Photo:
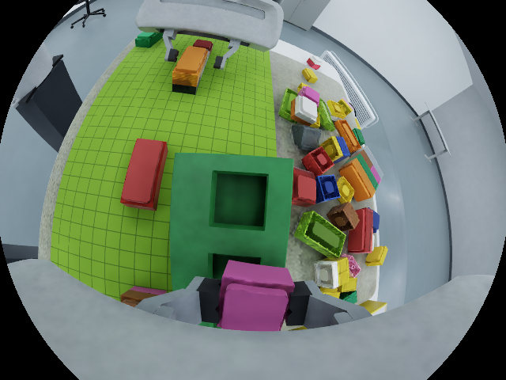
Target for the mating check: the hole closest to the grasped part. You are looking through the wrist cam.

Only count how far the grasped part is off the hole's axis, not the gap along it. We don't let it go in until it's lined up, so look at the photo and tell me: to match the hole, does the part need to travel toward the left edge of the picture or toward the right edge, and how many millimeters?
Toward the left edge, 11.9 mm
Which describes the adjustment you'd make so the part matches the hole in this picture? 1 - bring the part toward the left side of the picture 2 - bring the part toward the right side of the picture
1
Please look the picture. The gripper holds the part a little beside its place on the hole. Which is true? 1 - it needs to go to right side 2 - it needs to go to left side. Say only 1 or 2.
2
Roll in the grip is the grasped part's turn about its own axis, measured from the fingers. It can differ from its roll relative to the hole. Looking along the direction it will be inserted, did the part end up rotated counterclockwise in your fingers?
No
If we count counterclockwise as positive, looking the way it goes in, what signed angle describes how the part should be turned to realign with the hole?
5°
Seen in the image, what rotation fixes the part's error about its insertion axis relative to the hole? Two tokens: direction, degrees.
anticlockwise 5
